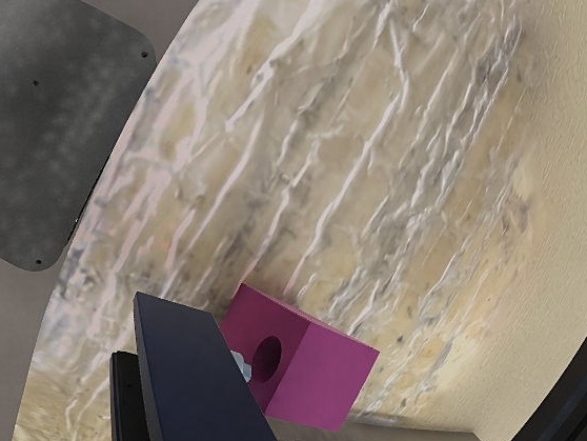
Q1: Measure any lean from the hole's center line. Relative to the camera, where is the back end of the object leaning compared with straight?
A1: Away from the camera

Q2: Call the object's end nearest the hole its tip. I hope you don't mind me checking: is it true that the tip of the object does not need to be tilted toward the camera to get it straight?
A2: Yes

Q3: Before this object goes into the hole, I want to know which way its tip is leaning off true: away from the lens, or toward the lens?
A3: Toward the lens

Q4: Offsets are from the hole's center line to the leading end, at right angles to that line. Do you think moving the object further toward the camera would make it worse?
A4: No

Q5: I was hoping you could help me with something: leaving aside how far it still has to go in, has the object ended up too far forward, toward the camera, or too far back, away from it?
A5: back

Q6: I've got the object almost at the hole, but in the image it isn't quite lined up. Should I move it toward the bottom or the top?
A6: top

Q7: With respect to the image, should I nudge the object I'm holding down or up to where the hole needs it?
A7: up

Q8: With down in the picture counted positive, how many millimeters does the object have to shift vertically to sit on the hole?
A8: -7.8 mm
